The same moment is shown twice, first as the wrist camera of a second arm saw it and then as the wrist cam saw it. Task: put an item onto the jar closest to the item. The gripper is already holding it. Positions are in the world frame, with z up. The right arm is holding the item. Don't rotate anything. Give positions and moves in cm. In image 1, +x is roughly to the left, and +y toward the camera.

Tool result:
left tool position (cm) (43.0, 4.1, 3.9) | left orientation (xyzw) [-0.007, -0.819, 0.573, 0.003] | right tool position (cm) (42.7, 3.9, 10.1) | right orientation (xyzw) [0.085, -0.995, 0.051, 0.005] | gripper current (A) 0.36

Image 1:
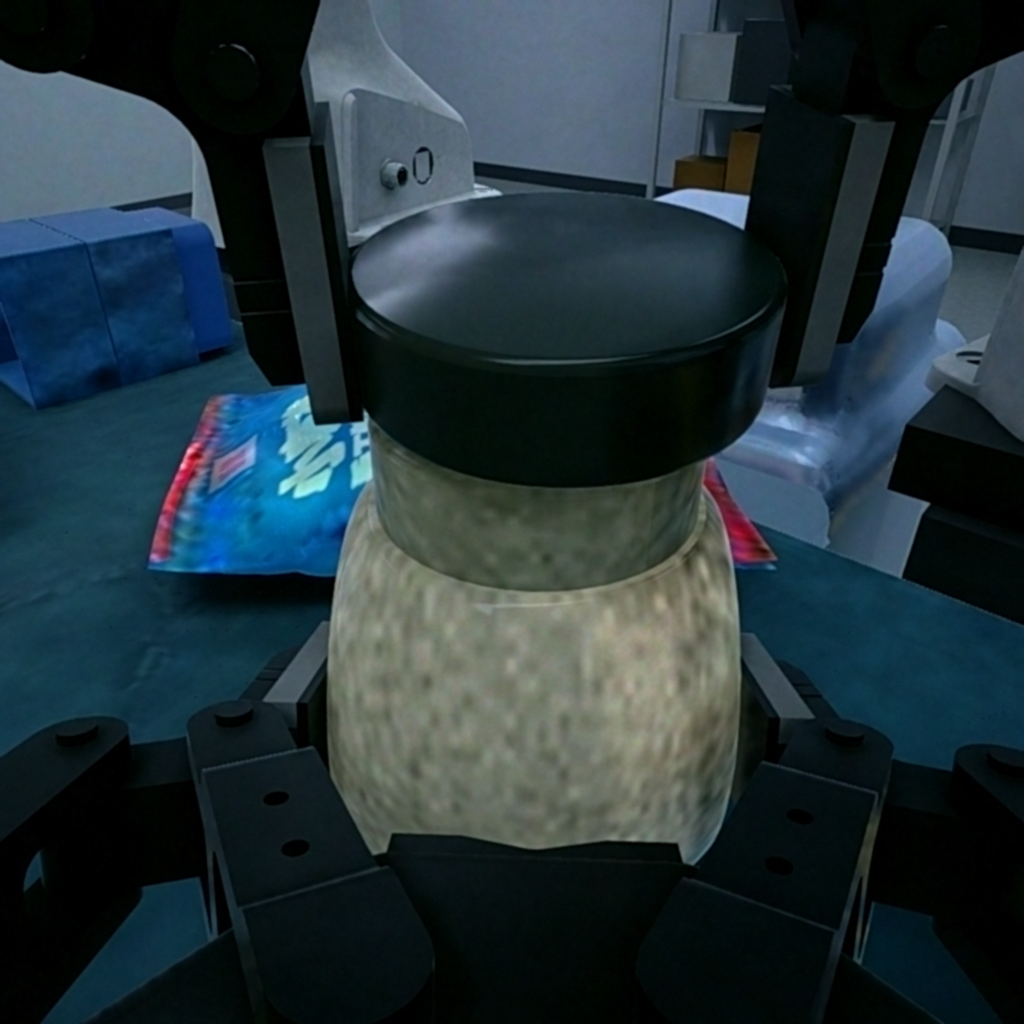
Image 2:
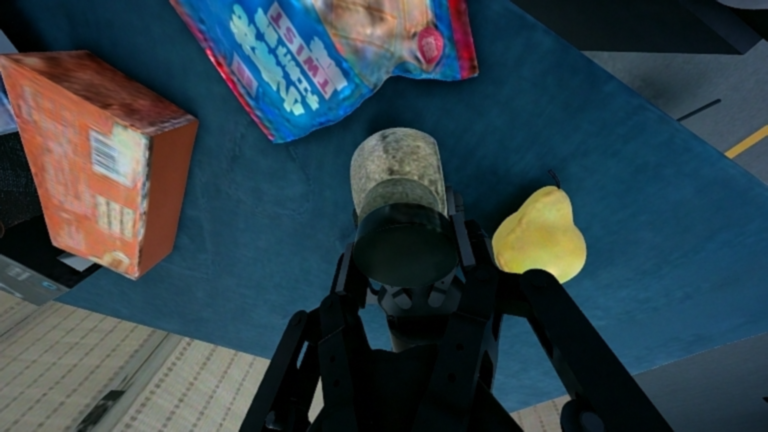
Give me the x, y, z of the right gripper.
(42.7, 3.9, 10.1)

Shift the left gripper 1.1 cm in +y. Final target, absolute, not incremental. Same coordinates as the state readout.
(43.0, 5.2, 3.9)
